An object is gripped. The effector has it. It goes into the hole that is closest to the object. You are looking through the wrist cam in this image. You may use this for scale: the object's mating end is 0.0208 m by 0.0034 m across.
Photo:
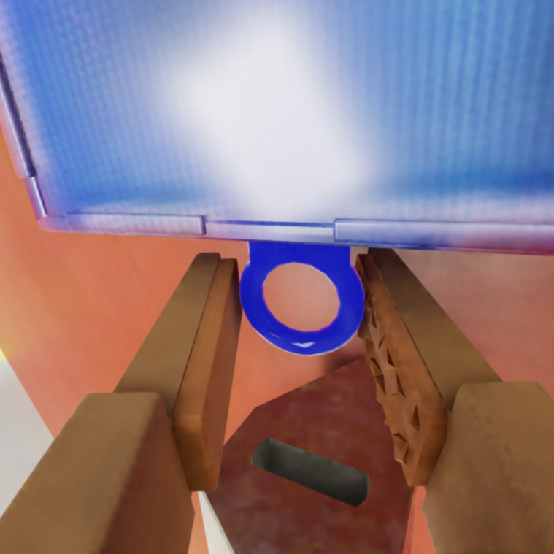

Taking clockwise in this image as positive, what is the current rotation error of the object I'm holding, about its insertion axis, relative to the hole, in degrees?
-9°

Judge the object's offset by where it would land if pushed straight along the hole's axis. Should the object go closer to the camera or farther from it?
Farther

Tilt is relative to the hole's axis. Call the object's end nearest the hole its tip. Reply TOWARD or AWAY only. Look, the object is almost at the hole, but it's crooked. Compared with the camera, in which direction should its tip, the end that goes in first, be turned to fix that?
TOWARD

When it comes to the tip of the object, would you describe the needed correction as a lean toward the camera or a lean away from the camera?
Toward
